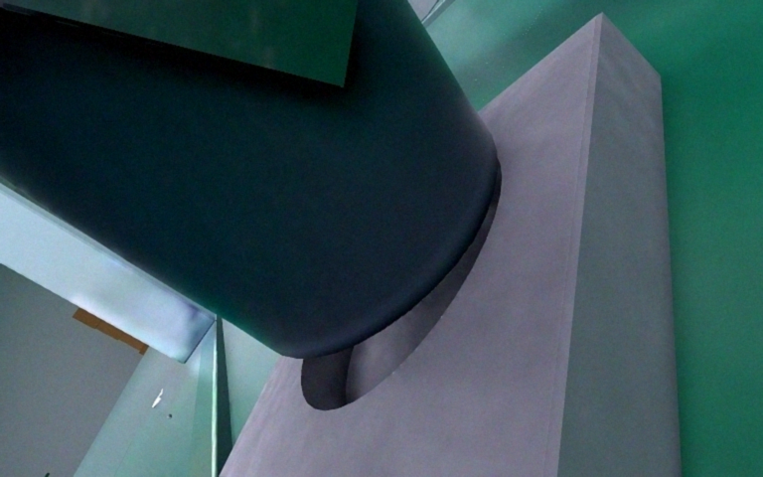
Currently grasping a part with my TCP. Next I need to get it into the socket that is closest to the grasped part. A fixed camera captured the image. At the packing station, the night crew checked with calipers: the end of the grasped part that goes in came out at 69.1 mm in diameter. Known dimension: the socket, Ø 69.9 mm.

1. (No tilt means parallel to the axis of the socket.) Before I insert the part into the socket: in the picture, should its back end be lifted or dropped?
Dropped
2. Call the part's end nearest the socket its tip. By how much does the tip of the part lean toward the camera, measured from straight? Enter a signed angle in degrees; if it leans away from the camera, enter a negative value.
-15°
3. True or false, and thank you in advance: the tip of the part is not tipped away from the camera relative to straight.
False
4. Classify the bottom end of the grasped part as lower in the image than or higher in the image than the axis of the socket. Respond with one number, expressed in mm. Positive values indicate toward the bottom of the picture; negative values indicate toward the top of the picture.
-5
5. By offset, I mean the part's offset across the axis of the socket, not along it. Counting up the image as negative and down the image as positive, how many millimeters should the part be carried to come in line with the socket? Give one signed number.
+5 mm
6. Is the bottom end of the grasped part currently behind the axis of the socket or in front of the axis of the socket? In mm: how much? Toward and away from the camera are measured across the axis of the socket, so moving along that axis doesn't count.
Behind, 2 mm
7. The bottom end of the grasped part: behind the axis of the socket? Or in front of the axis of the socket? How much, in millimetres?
Behind, 2 mm
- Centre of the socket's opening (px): (388, 267)
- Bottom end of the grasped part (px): (366, 225)
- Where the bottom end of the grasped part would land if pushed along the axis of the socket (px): (398, 248)
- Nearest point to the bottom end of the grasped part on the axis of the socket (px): (356, 244)
